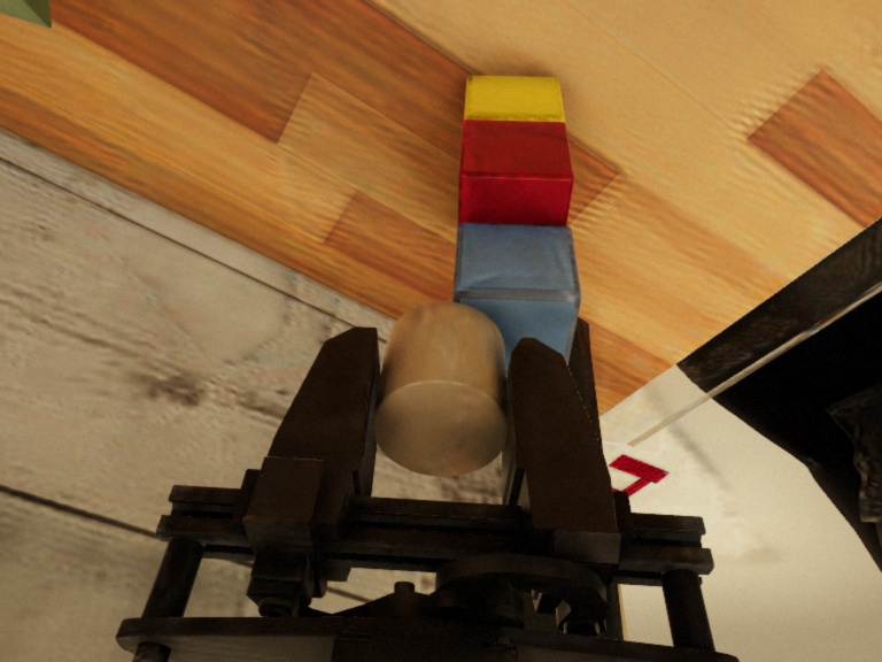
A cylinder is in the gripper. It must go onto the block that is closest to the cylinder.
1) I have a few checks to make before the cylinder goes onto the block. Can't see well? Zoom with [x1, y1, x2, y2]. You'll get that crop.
[250, 190, 640, 580]
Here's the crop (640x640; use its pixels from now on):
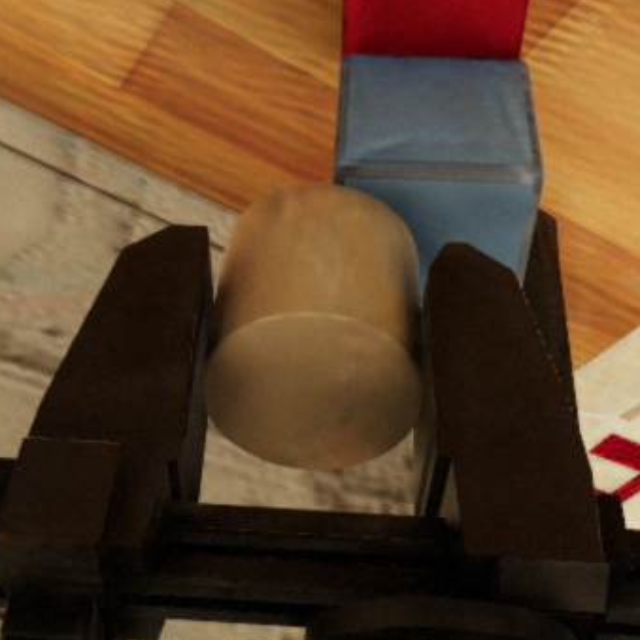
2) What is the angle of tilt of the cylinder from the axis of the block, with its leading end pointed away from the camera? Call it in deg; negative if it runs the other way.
8
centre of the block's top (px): x=431, y=243
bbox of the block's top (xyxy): [330, 167, 547, 311]
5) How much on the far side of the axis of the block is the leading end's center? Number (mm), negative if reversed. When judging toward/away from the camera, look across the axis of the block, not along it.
1.8
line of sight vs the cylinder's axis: 39 degrees
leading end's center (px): x=321, y=260
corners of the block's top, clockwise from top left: x=332, y=167, x=547, y=175, x=518, y=311, x=330, y=303
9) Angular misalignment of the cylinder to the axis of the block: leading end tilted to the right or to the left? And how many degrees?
1 degree left
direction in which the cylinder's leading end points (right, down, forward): [0.05, -0.60, 0.80]
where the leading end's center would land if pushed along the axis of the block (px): x=322, y=249
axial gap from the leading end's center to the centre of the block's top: 2.4 mm
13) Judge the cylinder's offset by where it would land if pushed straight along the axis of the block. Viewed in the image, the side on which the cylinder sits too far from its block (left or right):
Left
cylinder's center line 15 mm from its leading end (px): x=316, y=327
